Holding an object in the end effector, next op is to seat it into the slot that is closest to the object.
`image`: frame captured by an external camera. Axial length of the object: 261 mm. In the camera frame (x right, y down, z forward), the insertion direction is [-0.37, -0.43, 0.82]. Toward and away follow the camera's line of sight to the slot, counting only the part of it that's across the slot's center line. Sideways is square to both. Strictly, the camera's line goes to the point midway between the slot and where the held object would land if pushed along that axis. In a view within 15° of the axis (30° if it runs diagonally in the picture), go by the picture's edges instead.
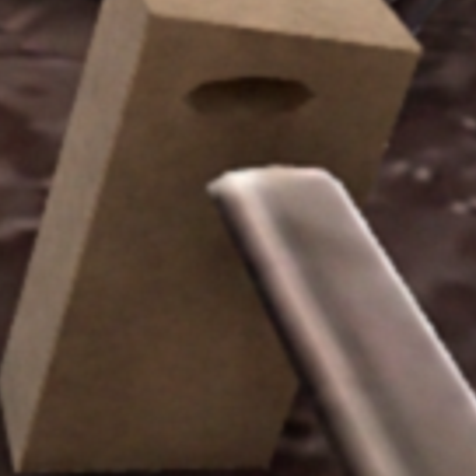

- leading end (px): (274, 184)
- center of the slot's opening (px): (249, 97)
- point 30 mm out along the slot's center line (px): (344, 267)
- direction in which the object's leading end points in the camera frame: [-0.37, -0.40, 0.84]
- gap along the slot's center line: 12 mm
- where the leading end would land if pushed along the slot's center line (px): (242, 124)
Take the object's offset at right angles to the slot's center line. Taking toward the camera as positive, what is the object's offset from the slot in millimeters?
-3 mm
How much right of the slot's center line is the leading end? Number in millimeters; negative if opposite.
-2
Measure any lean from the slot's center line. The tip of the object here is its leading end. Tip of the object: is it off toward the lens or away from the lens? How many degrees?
Away from the lens, 2°
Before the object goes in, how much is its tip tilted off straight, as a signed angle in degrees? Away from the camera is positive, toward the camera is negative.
+2°
